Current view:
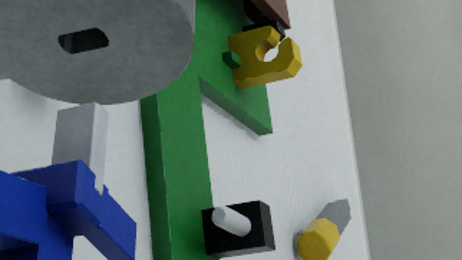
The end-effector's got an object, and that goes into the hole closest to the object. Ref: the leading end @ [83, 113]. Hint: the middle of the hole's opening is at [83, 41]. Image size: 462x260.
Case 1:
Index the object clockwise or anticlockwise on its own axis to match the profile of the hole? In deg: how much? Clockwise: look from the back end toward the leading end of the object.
2° clockwise
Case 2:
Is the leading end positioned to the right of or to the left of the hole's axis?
right
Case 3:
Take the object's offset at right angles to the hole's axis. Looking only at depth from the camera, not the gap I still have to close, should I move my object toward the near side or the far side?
Toward the far side.
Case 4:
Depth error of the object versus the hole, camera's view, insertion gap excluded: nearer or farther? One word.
nearer
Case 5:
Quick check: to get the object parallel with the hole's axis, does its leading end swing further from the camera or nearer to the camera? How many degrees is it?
2° further
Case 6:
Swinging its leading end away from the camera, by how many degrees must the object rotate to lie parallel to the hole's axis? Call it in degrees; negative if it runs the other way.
2
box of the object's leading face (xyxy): [57, 102, 108, 123]
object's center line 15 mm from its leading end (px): [76, 178]
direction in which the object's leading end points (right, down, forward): [0.11, -0.76, 0.64]
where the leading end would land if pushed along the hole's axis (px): [92, 37]
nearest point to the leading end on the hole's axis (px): [72, 116]
